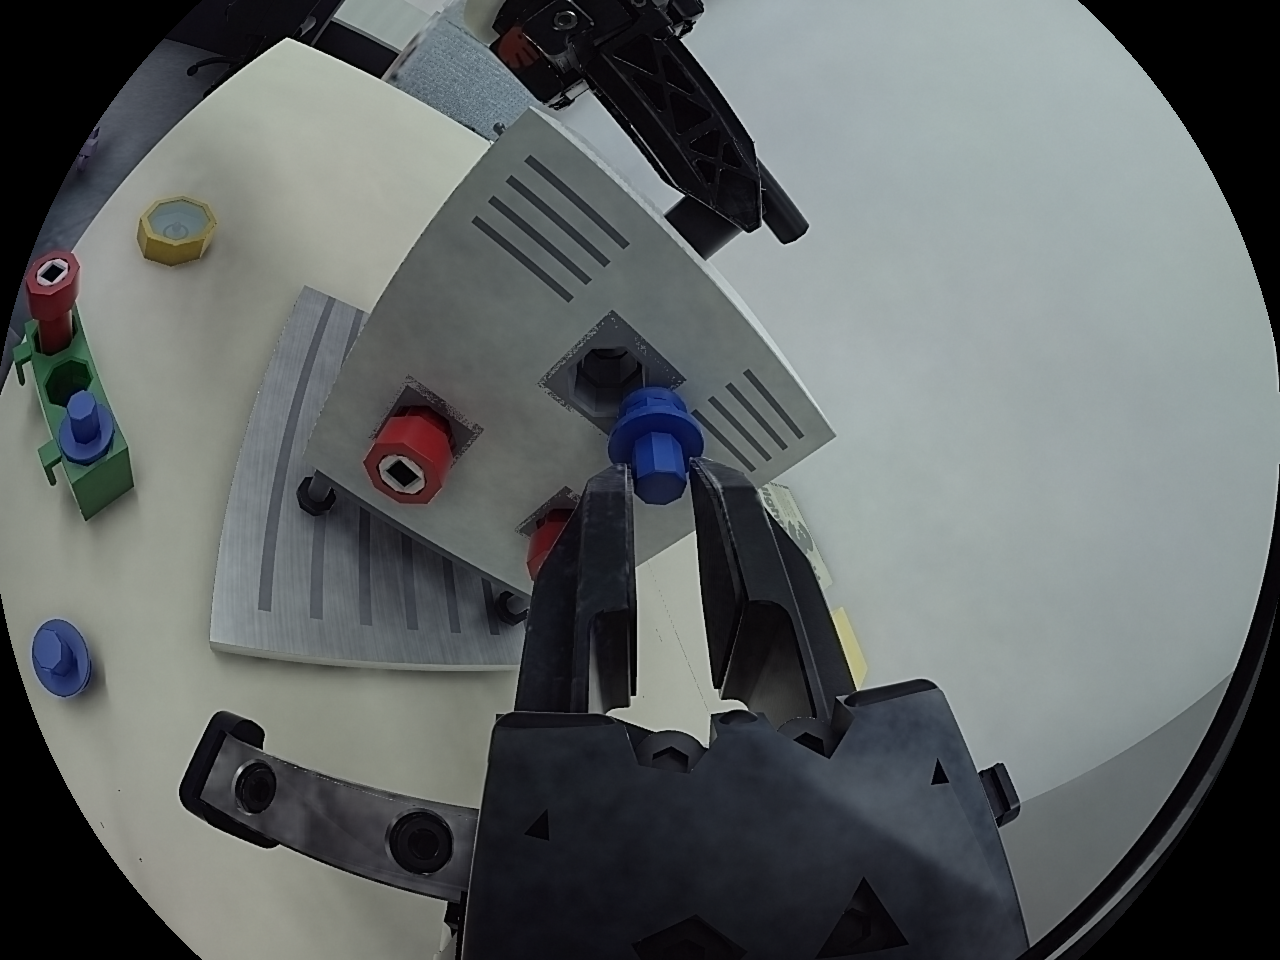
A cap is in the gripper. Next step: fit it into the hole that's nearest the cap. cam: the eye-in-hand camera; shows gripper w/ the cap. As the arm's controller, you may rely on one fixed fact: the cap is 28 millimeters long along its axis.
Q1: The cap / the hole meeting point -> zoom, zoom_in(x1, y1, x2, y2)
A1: zoom_in(550, 270, 800, 520)
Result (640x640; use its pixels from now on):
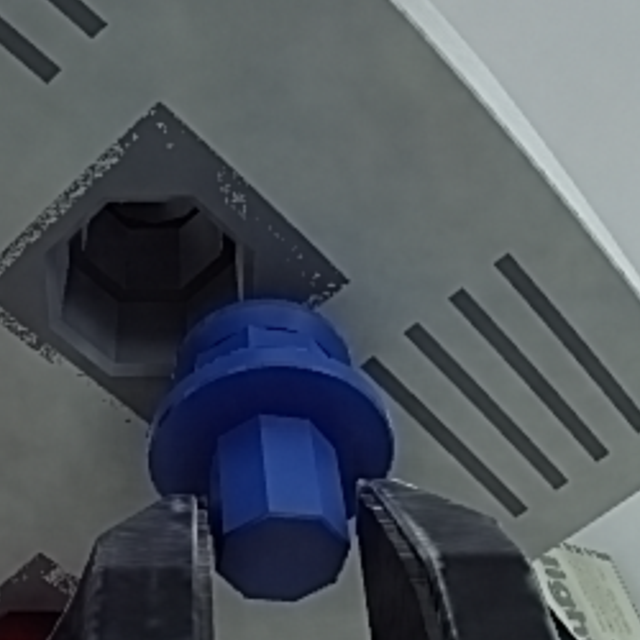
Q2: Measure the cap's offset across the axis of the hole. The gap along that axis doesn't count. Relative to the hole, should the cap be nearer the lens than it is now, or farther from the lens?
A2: Nearer
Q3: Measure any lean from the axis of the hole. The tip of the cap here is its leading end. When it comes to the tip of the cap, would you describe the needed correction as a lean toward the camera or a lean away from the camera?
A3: Away
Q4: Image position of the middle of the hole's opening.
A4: [149, 287]
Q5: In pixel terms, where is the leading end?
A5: [261, 360]
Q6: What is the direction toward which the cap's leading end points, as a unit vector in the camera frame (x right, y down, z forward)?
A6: [-0.05, -0.72, 0.69]
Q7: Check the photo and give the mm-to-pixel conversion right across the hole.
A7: 10.0
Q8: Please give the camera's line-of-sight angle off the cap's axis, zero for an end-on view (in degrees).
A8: 38
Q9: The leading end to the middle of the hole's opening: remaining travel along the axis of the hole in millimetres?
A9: 2 mm
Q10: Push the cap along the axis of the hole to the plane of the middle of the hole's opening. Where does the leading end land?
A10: [259, 349]
